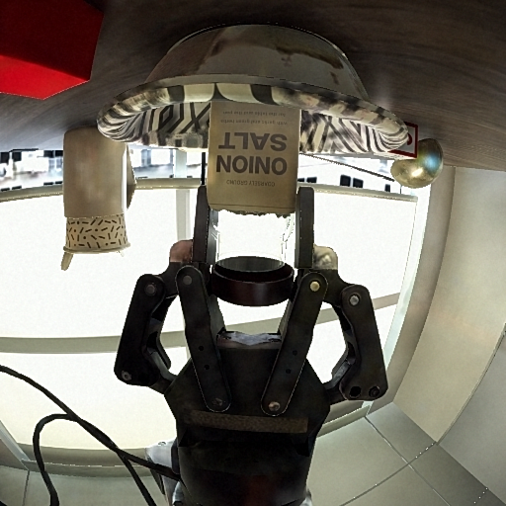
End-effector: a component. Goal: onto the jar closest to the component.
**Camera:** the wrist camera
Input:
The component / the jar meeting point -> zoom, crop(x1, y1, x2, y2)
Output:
crop(160, 190, 310, 340)
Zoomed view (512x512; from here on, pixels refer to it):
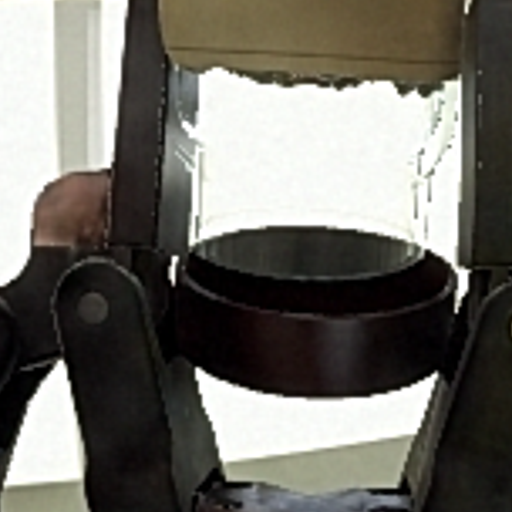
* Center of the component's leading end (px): [317, 265]
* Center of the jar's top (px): [305, 239]
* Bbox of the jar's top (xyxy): [185, 207, 425, 280]
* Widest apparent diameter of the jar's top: 241 px
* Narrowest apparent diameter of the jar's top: 71 px
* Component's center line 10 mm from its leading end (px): [313, 324]
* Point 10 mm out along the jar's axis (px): [302, 297]
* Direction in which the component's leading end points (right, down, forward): [0.05, -0.96, -0.27]
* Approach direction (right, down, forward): [0.05, -0.96, -0.27]
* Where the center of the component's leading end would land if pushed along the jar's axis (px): [317, 250]
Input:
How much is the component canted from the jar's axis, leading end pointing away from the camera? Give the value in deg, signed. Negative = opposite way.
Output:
0
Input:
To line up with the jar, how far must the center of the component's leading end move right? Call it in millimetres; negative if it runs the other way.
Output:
-2
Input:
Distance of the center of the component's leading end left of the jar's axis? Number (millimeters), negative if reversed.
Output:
-2
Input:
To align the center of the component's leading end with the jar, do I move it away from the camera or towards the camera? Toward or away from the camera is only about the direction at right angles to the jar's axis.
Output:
Away
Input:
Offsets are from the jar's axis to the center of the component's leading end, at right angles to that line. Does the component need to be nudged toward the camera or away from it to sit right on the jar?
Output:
Away from it
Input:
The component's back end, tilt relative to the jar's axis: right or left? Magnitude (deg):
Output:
0 degrees
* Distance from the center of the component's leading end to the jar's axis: 6 mm
